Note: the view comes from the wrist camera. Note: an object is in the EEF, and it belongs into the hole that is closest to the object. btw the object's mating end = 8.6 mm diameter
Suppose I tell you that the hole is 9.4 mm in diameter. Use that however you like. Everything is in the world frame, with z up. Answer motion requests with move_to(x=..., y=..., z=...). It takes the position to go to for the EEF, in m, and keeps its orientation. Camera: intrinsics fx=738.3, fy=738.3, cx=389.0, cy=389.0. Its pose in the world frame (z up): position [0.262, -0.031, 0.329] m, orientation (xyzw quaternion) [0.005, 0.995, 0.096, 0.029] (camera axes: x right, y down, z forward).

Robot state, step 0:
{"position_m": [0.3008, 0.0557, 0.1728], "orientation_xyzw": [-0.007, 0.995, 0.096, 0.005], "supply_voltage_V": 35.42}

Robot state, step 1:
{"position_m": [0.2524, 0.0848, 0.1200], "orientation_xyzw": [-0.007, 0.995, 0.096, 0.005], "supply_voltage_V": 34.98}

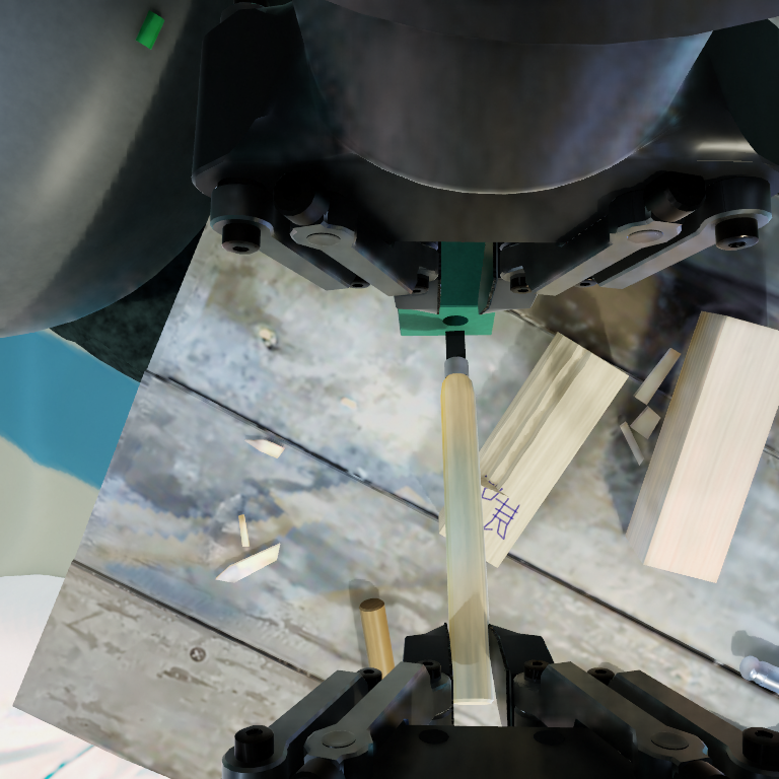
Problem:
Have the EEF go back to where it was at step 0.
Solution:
move_to(x=0.3008, y=0.0557, z=0.1728)
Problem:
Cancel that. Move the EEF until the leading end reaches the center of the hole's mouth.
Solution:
move_to(x=0.2523, y=0.0810, z=0.1232)
